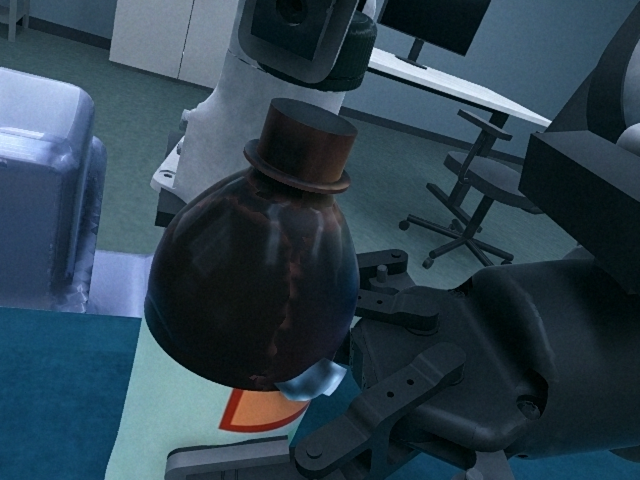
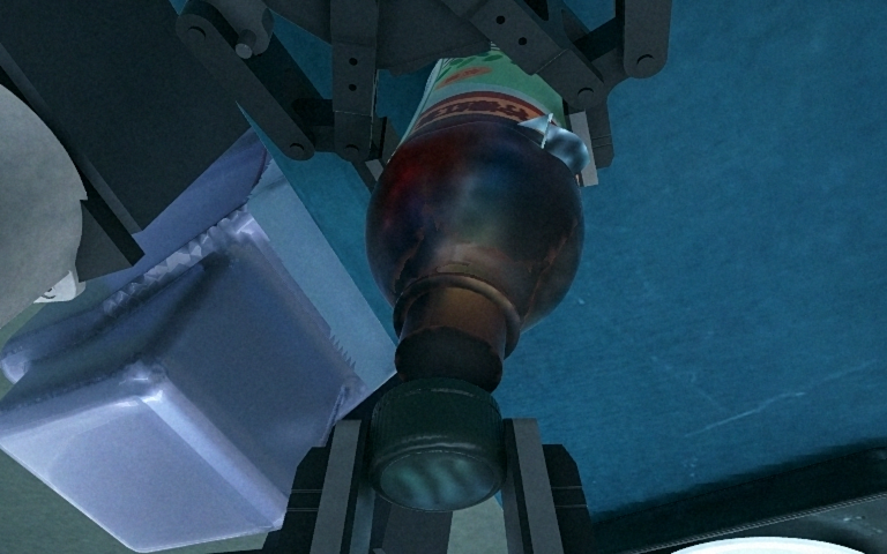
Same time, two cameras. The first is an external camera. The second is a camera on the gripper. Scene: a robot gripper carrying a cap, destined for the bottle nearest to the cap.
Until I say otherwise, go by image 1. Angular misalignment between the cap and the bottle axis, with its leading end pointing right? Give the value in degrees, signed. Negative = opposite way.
7
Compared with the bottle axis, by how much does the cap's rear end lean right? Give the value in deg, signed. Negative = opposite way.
-7
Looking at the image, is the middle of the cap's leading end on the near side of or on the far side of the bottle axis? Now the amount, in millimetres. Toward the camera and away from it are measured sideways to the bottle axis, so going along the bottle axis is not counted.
Far side, 1.5 mm
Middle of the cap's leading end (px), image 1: [309, 70]
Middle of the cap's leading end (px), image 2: [437, 417]
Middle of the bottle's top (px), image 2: [447, 367]
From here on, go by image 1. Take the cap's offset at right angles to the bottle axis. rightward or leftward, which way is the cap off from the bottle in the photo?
leftward
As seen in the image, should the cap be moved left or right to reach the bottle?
Right
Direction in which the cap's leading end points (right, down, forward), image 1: [-0.22, 0.79, 0.58]
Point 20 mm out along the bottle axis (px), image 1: [341, 41]
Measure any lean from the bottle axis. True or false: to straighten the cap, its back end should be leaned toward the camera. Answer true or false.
false
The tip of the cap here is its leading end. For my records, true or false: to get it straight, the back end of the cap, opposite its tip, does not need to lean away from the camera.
False
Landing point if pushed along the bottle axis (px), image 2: [443, 383]
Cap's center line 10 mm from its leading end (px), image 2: [437, 457]
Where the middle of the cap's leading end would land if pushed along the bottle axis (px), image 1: [297, 107]
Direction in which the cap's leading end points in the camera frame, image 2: [-0.01, -0.67, 0.74]
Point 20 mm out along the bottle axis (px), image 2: [434, 436]
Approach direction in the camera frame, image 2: [0.14, -0.58, 0.80]
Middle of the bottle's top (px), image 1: [315, 115]
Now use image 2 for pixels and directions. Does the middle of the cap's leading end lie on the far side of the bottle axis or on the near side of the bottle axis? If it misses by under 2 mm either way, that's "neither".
Far side
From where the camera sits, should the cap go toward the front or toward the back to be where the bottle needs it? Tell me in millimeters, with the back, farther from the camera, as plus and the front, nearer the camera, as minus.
-5.6 mm
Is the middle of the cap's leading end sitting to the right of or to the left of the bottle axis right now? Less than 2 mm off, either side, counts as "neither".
neither
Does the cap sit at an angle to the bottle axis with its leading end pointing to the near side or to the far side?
Near side
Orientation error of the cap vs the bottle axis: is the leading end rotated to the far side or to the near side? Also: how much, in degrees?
Near side, 4°
